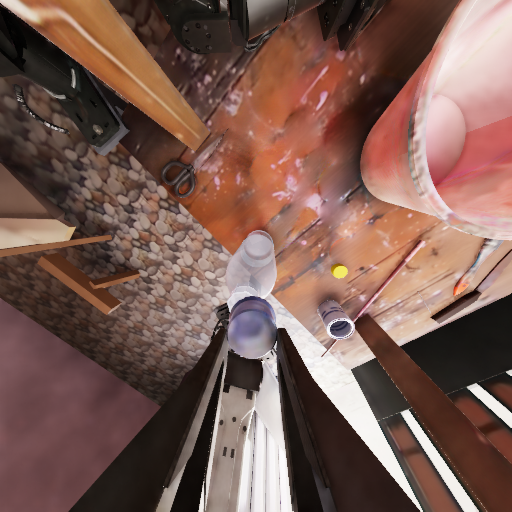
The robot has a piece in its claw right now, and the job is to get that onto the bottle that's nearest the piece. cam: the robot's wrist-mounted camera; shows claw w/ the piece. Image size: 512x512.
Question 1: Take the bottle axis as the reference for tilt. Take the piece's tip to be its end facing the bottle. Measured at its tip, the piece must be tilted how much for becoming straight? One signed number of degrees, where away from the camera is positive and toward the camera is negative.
-16°

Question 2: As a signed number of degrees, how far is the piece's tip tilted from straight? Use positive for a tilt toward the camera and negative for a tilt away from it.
-16°

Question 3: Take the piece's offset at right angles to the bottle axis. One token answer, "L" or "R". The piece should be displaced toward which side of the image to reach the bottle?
L

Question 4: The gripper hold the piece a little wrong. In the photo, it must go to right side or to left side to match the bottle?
Left side

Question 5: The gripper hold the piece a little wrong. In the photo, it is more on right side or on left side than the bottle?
Right side

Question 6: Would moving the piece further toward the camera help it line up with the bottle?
No

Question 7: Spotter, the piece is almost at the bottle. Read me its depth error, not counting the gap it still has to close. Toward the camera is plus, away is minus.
+2.9 mm
